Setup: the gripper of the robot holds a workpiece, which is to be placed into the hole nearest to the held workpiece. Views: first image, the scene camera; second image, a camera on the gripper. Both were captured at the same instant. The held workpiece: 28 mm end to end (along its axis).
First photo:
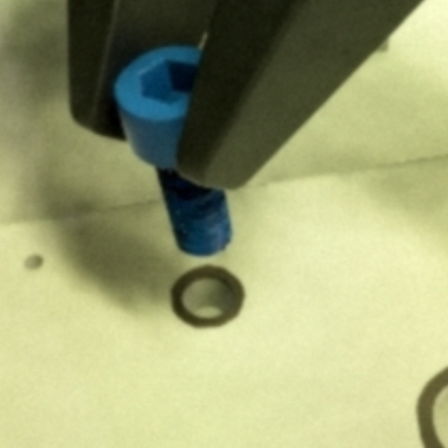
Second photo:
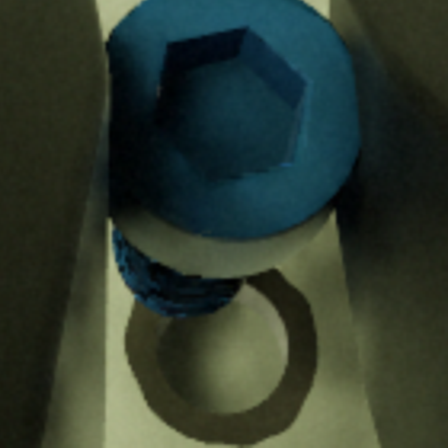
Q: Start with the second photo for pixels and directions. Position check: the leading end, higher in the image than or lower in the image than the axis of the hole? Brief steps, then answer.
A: Leading end at (182, 246), hole at (221, 344)
Gap along the axis ≈ 20.6 mm
Pushed straight in, it lands at (182, 299)
Its miss has a component of 45.6 px toward the top of the picture
Scale that way ≈ 15.49 px/mm
Offset = 45.6 / 15.49 = 2.9 mm
=> Higher
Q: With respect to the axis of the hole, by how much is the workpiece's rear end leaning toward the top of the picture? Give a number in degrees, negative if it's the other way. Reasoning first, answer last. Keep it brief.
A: Leading end at (182, 246)
20 mm back along its center line: (213, 150)
If it were straight, that would be at (181, 176)
The difference has a component of 25.6 px toward the top of the picture
At about 20.03 px/mm, that's 25.6 / 20.03 = 1.3 mm
Its rear end leans asin(1.3 / 20) = 4° that way, so its leading end points toward the bottom of the picture
=> 4
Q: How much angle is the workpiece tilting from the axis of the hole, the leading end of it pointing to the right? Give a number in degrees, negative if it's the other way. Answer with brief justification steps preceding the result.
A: Leading end at (182, 246)
20 mm back along its center line: (213, 150)
If it were straight, that would be at (181, 176)
The difference has a component of 33.2 px to the right
At about 20.04 px/mm, that's 33.2 / 20.04 = 1.7 mm
Its rear end leans asin(1.7 / 20) = 5° that way, so its leading end points to the left
=> -5
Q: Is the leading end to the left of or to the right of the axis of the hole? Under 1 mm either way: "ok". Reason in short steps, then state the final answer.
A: Leading end at (182, 246), hole at (221, 344)
Gap along the axis ≈ 20.6 mm
Pushed straight in, it lands at (182, 299)
Its miss has a component of 37.1 px to the left
Scale that way ≈ 15.04 px/mm
Offset = 37.1 / 15.04 = 2.5 mm
=> Left
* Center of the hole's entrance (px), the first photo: (207, 296)
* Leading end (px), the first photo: (203, 236)
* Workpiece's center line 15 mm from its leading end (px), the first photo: (187, 162)
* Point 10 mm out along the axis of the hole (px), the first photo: (205, 260)
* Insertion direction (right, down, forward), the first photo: [0.01, 0.59, 0.81]
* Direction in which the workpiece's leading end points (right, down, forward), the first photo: [0.12, 0.58, 0.80]
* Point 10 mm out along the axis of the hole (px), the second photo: (224, 323)
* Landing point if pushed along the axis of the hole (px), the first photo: (208, 314)
